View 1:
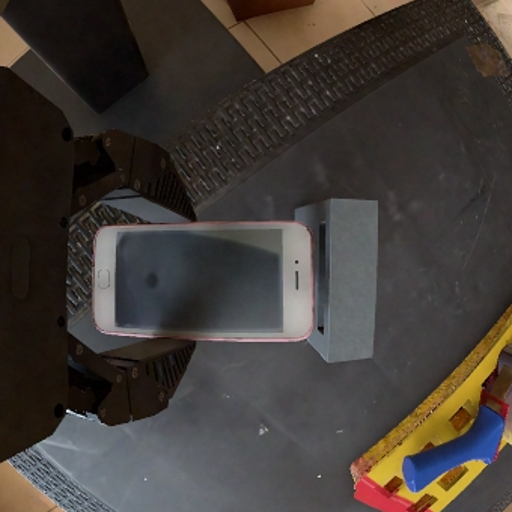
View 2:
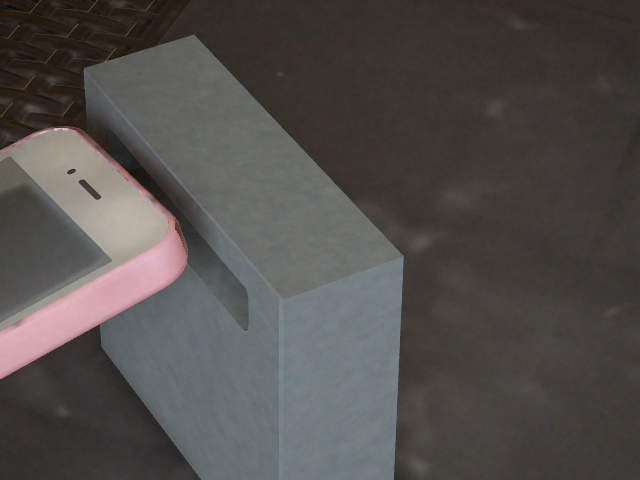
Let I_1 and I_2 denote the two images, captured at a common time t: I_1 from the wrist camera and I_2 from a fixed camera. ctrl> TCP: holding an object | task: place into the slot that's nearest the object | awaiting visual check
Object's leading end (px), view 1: (314, 280)
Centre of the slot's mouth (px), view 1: (321, 278)
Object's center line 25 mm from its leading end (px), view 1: (270, 281)
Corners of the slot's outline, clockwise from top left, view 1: (319, 222), (326, 221), (323, 336), (317, 330)
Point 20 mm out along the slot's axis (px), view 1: (290, 279)
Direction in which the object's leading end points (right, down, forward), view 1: [1.00, -0.01, 0.05]
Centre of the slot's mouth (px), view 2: (175, 227)
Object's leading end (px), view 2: (134, 186)
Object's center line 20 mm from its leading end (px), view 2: (58, 227)
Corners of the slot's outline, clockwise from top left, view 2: (107, 125), (248, 291), (248, 336), (110, 169)
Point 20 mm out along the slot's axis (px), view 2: (98, 253)
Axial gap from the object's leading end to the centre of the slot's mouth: 0.9 cm
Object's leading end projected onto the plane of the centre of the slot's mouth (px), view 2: (171, 174)
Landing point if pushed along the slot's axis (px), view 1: (329, 280)

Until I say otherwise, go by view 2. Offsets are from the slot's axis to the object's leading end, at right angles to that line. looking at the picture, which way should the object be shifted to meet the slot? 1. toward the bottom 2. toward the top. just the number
1

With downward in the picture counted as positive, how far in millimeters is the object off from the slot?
-12 mm

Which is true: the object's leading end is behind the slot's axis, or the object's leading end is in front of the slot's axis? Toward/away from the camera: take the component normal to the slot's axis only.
In front

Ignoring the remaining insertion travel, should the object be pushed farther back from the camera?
Yes.

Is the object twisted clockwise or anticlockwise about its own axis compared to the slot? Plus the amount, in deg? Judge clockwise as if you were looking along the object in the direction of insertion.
10° anticlockwise

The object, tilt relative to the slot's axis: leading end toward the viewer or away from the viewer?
Toward

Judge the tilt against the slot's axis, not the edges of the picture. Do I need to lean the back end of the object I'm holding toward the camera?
Yes.

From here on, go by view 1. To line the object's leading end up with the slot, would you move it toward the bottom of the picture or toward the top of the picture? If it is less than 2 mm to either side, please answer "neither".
neither

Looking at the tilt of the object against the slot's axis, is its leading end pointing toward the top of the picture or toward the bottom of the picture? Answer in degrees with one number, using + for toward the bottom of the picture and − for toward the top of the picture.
0
